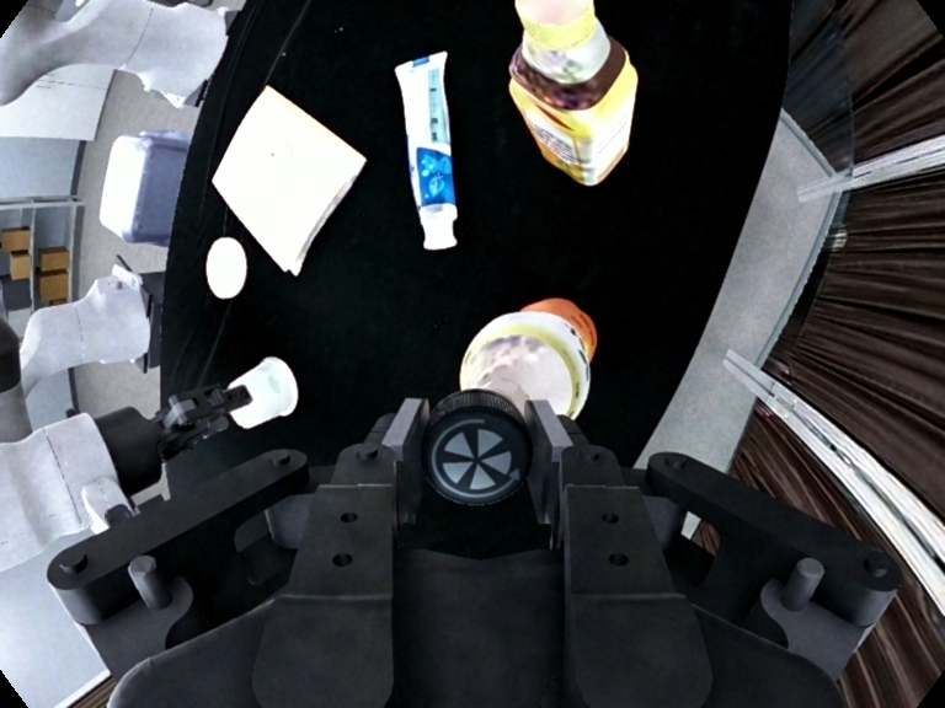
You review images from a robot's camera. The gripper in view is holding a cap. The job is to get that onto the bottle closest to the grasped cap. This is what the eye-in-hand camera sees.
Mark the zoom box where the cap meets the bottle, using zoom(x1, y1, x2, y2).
zoom(370, 350, 590, 570)
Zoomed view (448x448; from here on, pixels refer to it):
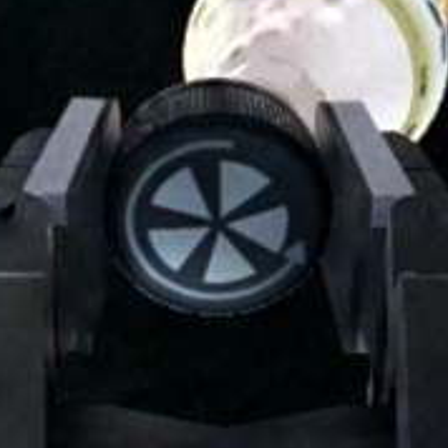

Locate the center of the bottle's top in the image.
(251, 138)

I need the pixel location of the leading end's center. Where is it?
(216, 175)

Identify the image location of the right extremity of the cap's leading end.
(319, 174)

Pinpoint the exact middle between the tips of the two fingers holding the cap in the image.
(216, 175)

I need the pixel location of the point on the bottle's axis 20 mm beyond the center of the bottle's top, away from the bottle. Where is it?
(217, 180)

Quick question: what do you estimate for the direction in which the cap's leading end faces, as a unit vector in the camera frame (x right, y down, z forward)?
[0.00, -0.21, 0.98]

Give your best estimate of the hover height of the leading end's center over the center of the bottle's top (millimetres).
28.8 mm

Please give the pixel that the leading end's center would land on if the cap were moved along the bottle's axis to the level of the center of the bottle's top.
(264, 114)

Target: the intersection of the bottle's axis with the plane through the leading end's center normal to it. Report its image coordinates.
(200, 203)

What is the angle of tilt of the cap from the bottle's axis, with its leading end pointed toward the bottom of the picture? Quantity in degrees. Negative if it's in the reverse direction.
0

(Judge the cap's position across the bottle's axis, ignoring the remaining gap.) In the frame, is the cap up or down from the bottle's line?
It's up from the line in the frame.

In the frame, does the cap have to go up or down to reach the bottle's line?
It has to go down in the frame.

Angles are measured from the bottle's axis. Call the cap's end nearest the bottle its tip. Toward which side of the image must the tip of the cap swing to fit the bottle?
Right

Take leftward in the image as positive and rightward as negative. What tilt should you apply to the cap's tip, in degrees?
-19°

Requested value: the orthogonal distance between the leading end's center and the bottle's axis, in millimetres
5.8 mm

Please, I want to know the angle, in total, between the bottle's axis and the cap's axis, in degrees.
19 deg
